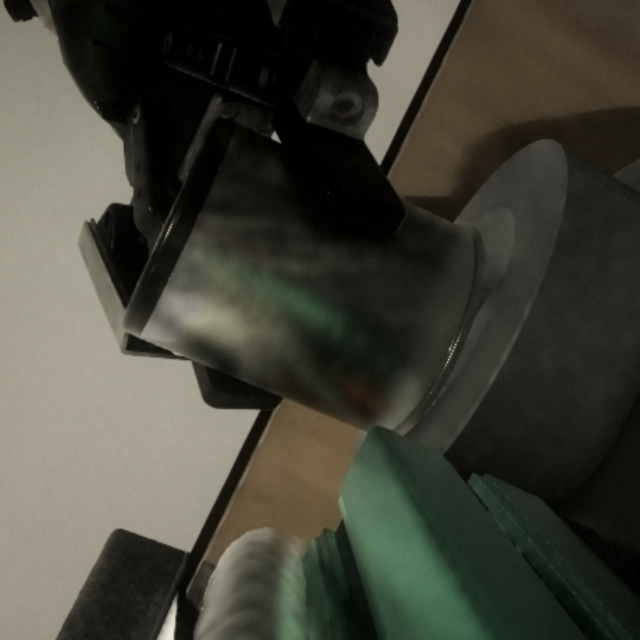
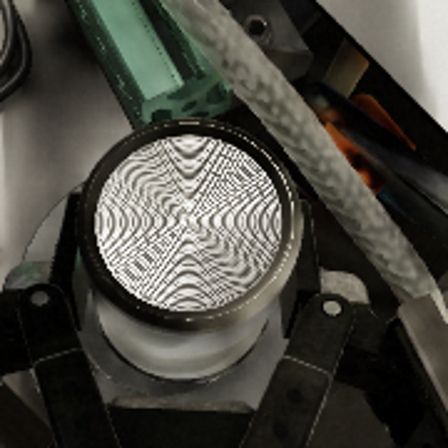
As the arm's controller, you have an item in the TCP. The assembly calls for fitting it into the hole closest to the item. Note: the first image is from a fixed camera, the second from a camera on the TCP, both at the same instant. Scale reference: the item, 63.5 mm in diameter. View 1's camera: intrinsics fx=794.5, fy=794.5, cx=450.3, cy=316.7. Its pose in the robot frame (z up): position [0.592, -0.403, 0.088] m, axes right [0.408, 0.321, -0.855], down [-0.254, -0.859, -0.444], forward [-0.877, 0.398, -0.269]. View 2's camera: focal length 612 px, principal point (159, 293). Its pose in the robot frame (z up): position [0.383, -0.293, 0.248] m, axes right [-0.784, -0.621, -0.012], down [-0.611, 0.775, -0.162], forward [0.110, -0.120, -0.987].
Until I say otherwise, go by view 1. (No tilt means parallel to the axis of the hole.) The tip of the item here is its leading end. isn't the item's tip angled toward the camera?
no
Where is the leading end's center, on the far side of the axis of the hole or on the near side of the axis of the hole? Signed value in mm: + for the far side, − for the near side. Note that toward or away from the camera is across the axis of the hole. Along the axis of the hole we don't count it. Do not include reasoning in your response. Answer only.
1.3
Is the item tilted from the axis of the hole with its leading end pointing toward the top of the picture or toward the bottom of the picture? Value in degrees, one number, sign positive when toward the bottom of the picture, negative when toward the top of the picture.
-3
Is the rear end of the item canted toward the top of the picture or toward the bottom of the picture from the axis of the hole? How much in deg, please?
Down, 3°
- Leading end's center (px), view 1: (422, 332)
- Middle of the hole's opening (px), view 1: (446, 316)
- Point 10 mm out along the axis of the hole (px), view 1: (414, 300)
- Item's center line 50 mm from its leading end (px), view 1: (248, 255)
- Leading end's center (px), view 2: (182, 294)
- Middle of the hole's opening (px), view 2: (163, 301)
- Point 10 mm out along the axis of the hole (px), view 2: (163, 297)
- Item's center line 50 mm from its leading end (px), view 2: (185, 246)
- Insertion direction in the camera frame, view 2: [0.01, 0.16, 0.99]
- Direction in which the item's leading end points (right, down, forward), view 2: [0.02, 0.27, 0.96]
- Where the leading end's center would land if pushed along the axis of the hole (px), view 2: (181, 296)
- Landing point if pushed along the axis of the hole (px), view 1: (433, 338)
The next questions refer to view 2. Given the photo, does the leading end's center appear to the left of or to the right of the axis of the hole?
Right
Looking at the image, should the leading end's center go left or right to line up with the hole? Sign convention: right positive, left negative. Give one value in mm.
-6.6
